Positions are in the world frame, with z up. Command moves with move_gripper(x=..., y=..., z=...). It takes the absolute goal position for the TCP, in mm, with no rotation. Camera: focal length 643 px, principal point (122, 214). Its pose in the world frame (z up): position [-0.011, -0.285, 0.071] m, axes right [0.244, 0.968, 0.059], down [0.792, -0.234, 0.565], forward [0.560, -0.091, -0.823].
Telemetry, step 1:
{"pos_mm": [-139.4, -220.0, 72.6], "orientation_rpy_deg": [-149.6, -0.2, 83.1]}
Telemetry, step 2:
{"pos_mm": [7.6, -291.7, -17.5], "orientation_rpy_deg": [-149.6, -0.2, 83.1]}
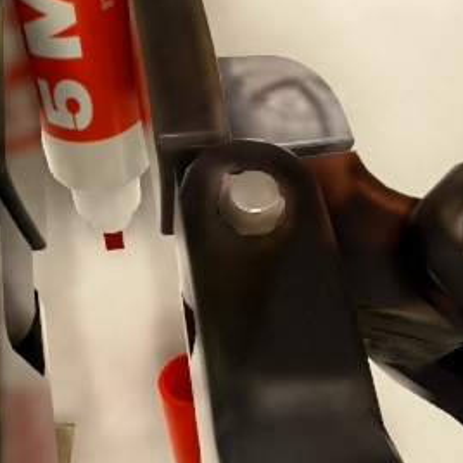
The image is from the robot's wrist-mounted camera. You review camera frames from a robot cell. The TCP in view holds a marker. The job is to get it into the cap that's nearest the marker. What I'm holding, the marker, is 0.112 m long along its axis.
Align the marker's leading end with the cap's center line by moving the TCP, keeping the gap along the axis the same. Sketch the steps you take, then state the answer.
Now at [7.6, -291.7, -17.5]
Move by [0.0, 7.1, 3.4]
x: 7.6 + 0.0 = 7.6
y: -291.7 + 7.1 = -284.6
z: -17.5 + 3.4 = -14.1
Answer: move_gripper(x=7.6, y=-284.6, z=-14.1)

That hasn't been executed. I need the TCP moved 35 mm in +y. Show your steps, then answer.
Now at [7.6, -291.7, -17.5]
Move by [0.0, 35.0, 0.0]
x: 7.6 + 0.0 = 7.6
y: -291.7 + 35.0 = -256.7
z: -17.5 + 0.0 = -17.5
Answer: move_gripper(x=7.6, y=-256.7, z=-17.5)

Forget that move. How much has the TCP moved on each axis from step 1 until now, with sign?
[147.0, -71.7, -90.1]
